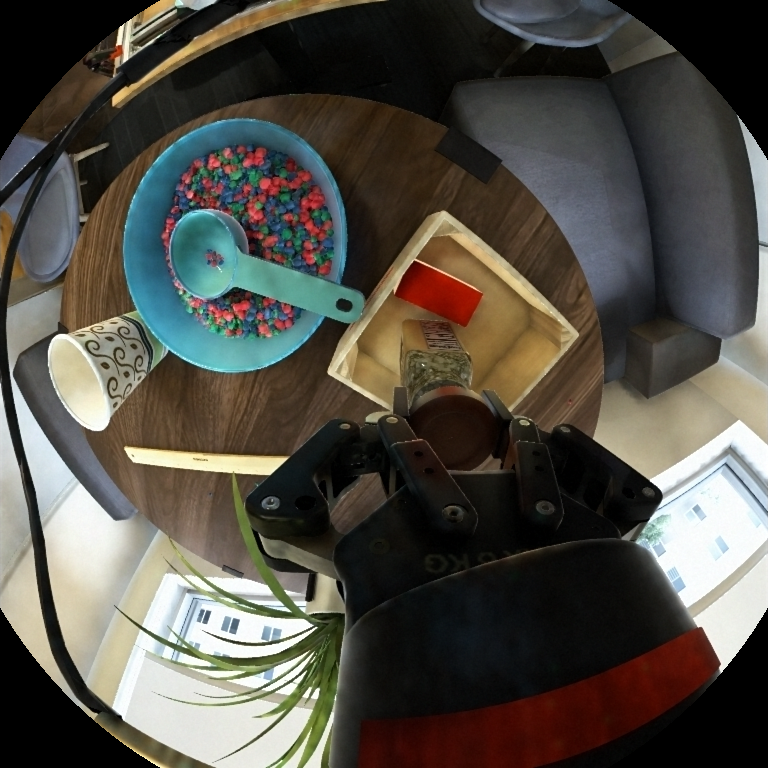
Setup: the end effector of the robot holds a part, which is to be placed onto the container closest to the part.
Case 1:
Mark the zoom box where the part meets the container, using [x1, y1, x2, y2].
[350, 320, 520, 490]
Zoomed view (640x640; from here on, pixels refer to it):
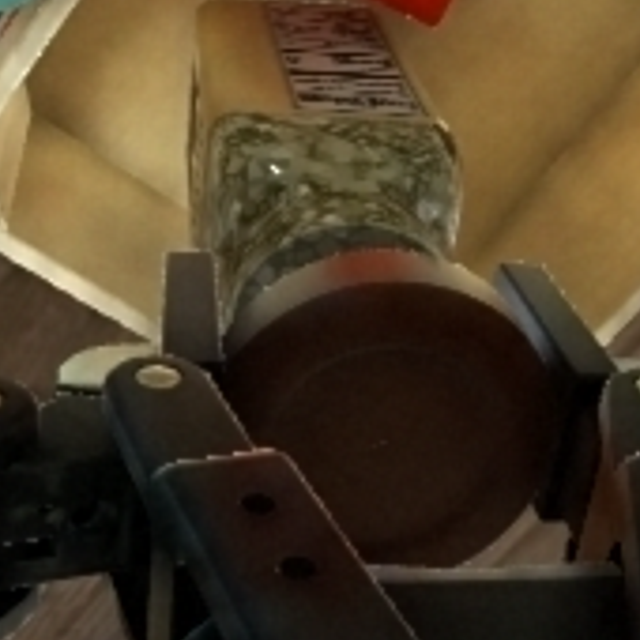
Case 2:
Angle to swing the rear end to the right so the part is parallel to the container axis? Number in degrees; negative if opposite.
0.1
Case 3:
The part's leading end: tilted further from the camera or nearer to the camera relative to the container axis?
further
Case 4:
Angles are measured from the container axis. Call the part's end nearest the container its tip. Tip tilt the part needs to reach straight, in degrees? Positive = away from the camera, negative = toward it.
-7.6°
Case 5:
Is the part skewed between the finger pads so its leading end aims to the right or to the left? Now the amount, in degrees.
right, 1.6 deg
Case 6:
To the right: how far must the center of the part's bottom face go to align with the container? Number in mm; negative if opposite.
-0.5
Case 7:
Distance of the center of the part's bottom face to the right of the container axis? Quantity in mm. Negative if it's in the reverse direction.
0.5
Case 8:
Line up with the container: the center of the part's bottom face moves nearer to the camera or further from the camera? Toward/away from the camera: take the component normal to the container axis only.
further
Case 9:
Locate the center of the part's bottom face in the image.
(371, 407)
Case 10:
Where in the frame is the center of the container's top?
(346, 330)
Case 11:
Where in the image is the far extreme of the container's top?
(372, 425)
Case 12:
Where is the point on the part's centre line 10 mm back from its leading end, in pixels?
(382, 446)
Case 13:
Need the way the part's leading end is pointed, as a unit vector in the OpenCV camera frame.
[0.06, -0.36, 0.93]
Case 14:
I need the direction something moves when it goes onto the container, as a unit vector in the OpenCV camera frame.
[0.01, -0.47, 0.88]
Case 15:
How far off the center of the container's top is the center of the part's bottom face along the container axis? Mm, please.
21.7 mm
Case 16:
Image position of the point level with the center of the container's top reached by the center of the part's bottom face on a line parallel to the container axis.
(347, 318)
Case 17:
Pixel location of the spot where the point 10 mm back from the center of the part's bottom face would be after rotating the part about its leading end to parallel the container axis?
(384, 455)
